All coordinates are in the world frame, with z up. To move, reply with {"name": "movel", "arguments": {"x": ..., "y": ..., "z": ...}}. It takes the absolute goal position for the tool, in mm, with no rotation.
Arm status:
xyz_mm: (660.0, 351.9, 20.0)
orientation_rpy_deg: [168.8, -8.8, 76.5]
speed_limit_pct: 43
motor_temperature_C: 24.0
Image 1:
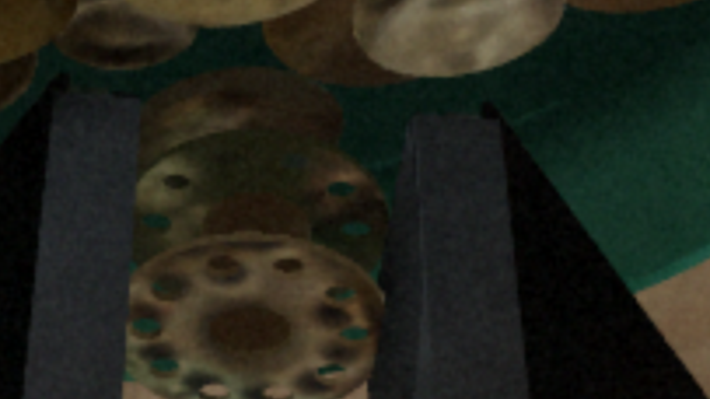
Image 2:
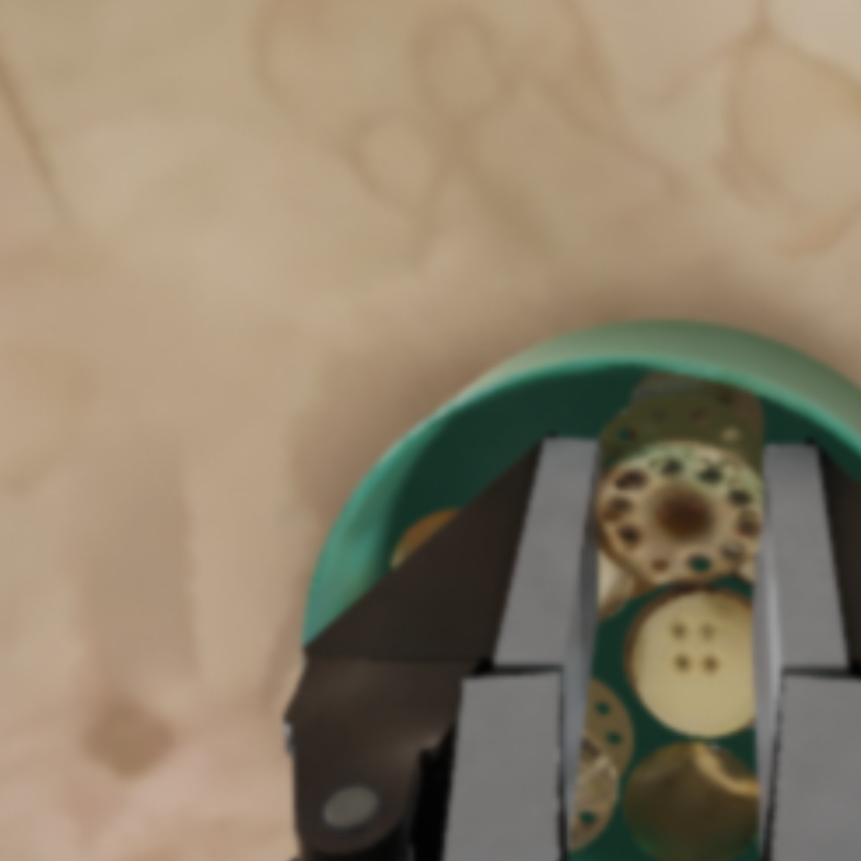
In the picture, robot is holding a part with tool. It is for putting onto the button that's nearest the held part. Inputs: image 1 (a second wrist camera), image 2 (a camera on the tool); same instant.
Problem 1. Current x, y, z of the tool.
(660.0, 351.9, 20.0)

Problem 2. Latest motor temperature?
24.0 C
